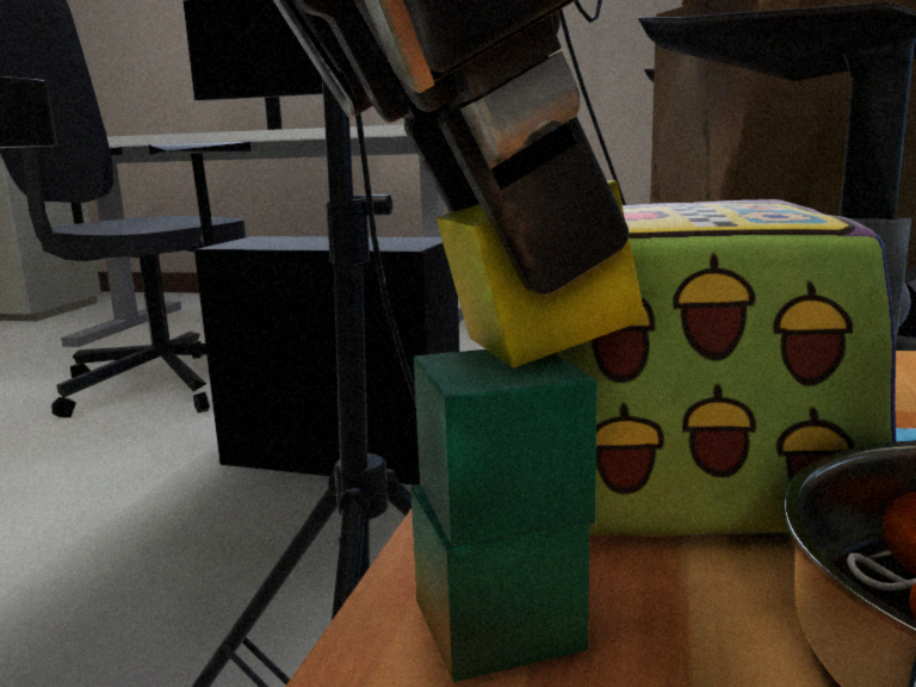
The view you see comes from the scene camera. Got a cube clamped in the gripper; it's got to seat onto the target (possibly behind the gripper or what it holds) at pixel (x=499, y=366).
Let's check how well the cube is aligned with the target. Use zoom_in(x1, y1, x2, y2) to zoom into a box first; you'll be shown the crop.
zoom_in(350, 150, 820, 620)
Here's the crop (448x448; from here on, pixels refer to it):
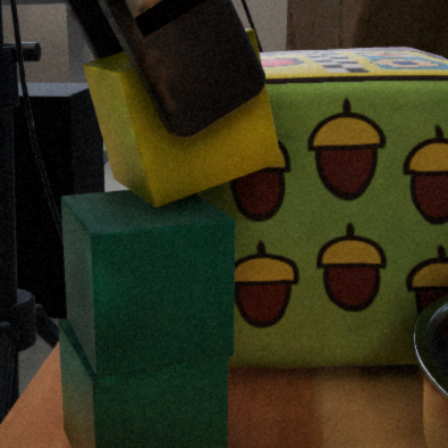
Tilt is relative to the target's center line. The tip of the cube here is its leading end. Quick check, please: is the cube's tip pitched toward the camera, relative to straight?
No
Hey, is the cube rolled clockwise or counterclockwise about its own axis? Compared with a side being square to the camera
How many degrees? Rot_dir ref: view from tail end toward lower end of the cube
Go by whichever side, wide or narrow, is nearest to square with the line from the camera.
19.2 degrees counterclockwise
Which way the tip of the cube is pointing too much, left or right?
It points too much to the right.
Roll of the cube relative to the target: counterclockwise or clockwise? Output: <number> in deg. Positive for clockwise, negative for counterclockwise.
-1.6
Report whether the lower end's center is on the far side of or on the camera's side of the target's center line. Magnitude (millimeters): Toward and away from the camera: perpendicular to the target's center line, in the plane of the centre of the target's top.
14.9 mm to the far side
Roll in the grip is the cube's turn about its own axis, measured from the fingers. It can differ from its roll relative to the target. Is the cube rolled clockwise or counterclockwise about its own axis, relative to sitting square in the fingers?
Counterclockwise
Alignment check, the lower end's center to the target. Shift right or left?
Left
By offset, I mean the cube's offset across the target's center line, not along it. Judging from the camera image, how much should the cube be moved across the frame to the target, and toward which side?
11.0 mm toward the left
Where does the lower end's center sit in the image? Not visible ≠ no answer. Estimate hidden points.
(192, 170)
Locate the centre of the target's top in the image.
(142, 206)
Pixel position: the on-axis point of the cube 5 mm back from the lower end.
(187, 150)
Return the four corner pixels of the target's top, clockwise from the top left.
(59, 195), (183, 183), (237, 219), (90, 236)
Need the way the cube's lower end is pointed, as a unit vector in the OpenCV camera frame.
[0.26, 0.92, 0.29]
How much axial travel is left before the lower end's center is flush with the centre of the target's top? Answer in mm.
3.8 mm
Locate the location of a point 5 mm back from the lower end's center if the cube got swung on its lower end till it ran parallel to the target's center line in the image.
(192, 149)
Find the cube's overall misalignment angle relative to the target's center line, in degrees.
13.5
